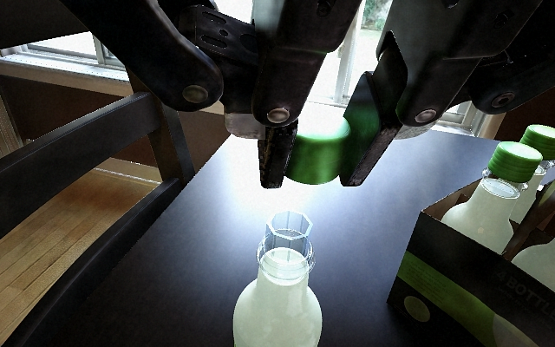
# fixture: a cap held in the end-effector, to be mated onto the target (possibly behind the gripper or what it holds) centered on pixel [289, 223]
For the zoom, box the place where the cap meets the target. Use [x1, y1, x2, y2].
[170, 60, 420, 310]
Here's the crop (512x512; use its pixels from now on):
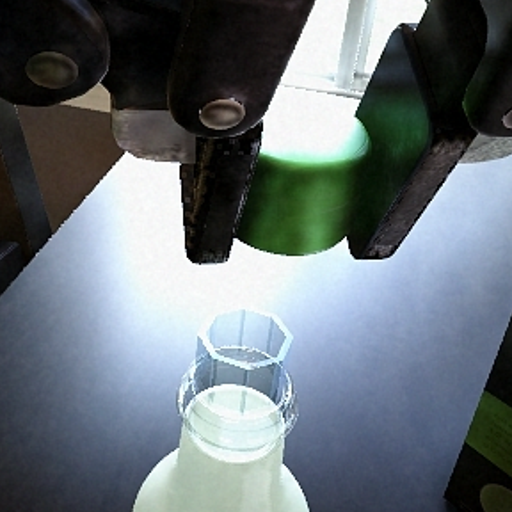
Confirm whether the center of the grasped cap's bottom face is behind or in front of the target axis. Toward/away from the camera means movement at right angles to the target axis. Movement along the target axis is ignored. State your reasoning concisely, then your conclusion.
Bottom at (282, 212), target at (245, 335)
Gap along the axis ≈ 33.9 mm
Pushed straight on, it lands at (262, 350)
Its miss has a component of 12.1 px toward the viewer
Scale that way ≈ 3.21 px/mm
Offset = 12.1 / 3.21 = 3.8 mm
Final answer: In front
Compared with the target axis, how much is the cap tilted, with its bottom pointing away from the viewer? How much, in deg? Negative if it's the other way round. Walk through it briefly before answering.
Bottom at (282, 212)
10 mm back along its center line: (291, 166)
If it were straight, that would be at (290, 163)
The difference has a component of 2.5 px toward the viewer
At about 2.64 px/mm, that's 2.5 / 2.64 = 0.9 mm
Its back end leans asin(0.9 / 10) = 5° that way, so its bottom points away from the viewer
Final answer: 5
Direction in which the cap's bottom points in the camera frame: [-0.09, 0.77, 0.63]
